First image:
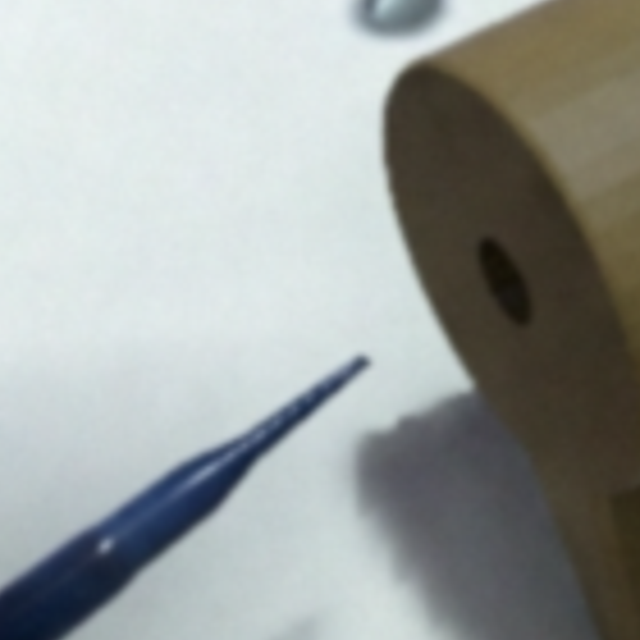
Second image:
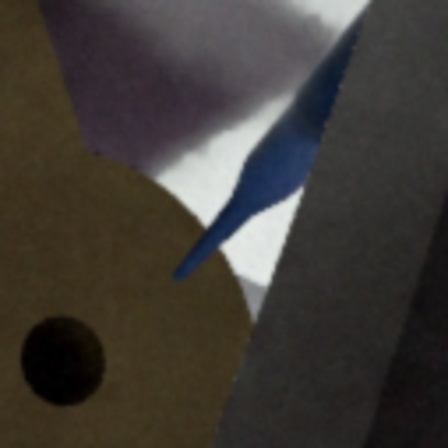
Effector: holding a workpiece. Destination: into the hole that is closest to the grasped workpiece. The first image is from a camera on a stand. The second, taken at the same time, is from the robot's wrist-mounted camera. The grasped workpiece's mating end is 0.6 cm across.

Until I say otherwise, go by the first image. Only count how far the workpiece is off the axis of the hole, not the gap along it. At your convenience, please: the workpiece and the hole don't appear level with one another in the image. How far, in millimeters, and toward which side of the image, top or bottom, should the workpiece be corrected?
Toward the top, 1 mm

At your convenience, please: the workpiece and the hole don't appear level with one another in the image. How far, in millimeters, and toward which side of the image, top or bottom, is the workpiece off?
Toward the bottom, 1 mm

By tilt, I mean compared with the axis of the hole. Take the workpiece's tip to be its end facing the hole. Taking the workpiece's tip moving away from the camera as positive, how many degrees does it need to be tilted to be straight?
7°

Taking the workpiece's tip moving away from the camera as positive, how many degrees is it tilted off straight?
-7°

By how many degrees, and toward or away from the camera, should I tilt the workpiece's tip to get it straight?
7 degrees, away from the camera.

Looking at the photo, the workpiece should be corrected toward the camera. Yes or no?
Yes

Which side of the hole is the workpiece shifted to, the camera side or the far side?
The far side, 7 mm.

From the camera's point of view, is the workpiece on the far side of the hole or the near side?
The far side

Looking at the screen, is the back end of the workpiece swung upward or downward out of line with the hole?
downward

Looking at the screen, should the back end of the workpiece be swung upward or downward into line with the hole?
upward

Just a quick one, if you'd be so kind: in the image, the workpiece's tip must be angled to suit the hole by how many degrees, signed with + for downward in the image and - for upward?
+11°
